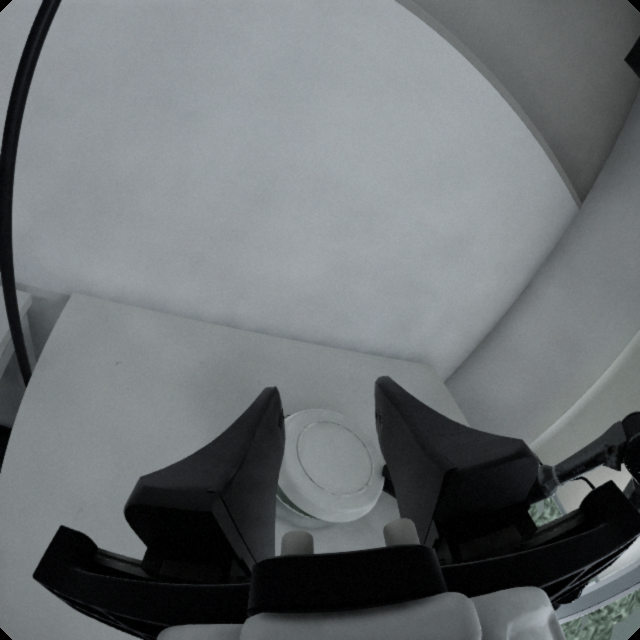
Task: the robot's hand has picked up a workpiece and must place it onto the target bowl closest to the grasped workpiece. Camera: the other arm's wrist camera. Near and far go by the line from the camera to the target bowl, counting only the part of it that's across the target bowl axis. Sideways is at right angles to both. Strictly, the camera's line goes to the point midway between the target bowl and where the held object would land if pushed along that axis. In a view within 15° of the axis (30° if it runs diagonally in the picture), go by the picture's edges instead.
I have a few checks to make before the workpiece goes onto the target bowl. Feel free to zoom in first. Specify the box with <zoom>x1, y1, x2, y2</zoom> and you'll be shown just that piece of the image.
<zoom>210, 350, 420, 560</zoom>
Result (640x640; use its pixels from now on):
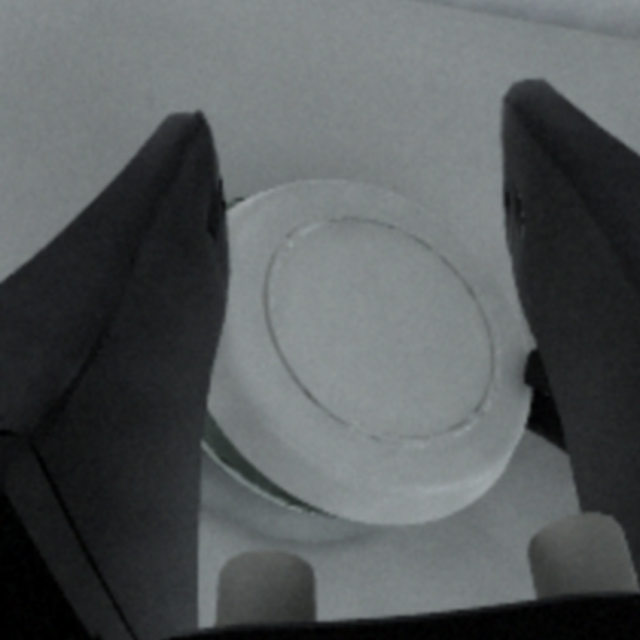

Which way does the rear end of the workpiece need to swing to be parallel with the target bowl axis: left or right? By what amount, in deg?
1° left

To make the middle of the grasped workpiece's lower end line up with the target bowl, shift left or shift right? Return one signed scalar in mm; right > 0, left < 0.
-9
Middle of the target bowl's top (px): [336, 343]
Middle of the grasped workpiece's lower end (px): [364, 344]
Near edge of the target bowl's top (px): [211, 451]
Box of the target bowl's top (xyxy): [155, 191, 493, 518]
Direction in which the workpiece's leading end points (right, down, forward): [-0.47, 0.74, 0.49]
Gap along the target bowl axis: 17 mm
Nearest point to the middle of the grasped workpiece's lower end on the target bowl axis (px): [352, 329]
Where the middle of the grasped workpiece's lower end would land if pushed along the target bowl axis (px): [348, 358]
